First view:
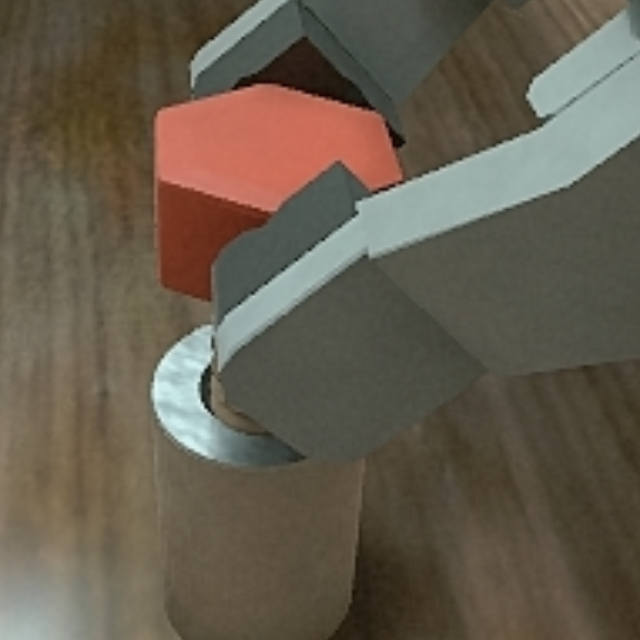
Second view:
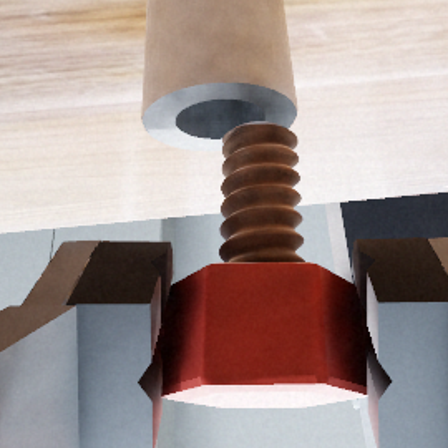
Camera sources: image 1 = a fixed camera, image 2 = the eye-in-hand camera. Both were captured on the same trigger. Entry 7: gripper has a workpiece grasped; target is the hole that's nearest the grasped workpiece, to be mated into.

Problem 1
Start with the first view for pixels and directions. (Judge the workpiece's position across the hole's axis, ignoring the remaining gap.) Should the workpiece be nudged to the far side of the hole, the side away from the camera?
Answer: Yes

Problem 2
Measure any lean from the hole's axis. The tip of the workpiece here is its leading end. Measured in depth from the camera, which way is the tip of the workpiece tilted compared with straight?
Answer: Toward the camera

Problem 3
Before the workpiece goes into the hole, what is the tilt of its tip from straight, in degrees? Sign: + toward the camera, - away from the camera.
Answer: +4°
